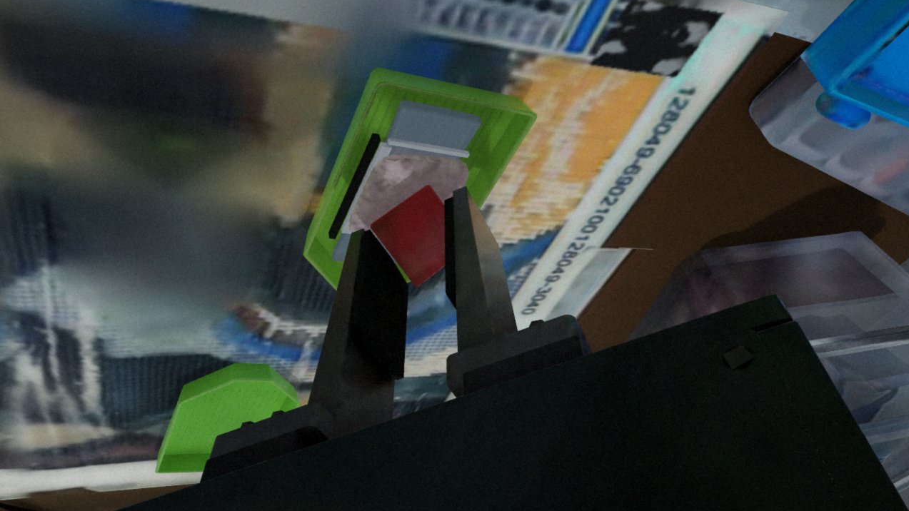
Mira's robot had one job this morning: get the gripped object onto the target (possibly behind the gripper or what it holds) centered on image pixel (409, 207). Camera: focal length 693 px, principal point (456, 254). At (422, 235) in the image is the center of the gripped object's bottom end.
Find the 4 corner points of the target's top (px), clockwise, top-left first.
(384, 162), (472, 176), (430, 244), (348, 236)

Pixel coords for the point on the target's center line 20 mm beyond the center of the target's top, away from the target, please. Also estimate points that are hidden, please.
(421, 259)

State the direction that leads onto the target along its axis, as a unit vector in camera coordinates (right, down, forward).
[-0.22, -0.79, 0.58]

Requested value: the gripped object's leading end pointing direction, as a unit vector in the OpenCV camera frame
[0.10, -0.40, 0.91]

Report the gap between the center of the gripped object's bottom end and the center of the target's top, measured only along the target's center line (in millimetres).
11.4

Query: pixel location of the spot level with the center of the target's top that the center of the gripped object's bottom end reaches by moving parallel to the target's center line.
(415, 207)

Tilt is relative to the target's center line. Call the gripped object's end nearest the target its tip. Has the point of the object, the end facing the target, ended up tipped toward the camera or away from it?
Away from it

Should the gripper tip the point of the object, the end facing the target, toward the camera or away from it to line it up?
Toward the camera

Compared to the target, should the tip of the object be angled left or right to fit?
Left.
